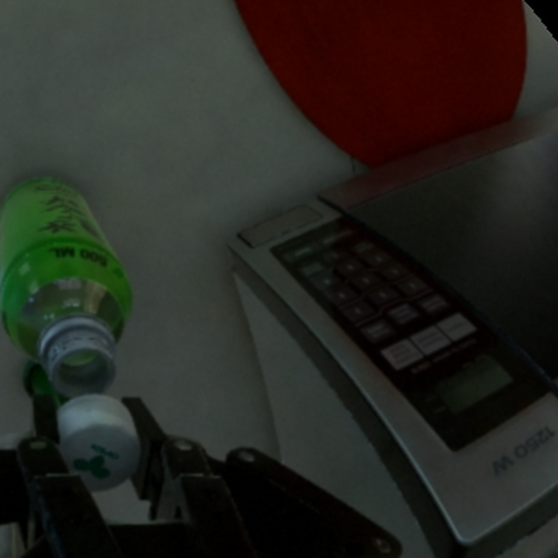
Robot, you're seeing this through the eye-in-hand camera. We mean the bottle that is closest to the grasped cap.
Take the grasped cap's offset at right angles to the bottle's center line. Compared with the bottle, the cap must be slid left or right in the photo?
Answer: Right
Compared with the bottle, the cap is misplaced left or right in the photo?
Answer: Left
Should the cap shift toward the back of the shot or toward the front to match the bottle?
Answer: Toward the front
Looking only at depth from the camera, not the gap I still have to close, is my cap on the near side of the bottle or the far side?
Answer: It's on the far side.
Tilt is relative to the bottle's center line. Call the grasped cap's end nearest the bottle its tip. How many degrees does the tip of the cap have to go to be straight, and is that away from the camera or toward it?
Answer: 6.4°, toward the camera
